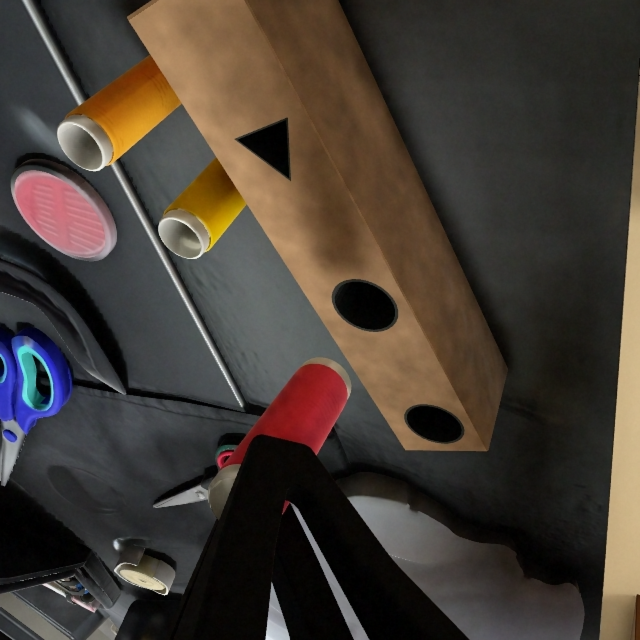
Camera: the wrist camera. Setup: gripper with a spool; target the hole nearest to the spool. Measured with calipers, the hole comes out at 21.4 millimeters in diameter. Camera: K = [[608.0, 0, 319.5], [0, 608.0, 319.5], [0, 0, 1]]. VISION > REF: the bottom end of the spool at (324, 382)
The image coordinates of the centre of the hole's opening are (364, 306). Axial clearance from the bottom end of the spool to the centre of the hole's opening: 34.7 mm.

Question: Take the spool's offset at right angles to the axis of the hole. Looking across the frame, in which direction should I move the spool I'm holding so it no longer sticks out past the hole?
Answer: To the right.
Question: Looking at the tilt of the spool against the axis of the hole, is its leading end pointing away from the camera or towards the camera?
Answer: Away
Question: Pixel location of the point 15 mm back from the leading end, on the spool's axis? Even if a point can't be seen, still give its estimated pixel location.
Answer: (307, 407)
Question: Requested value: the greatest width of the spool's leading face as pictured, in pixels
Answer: 57
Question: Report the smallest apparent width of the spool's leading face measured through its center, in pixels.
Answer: 46
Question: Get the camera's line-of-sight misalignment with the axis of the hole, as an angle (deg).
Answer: 47
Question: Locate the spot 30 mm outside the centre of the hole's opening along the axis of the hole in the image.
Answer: (332, 371)
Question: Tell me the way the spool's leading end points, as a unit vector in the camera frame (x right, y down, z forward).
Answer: [0.32, -0.39, 0.86]
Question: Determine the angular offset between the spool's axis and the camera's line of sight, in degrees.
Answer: 35
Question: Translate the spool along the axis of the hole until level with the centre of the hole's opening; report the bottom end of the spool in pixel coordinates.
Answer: (362, 305)
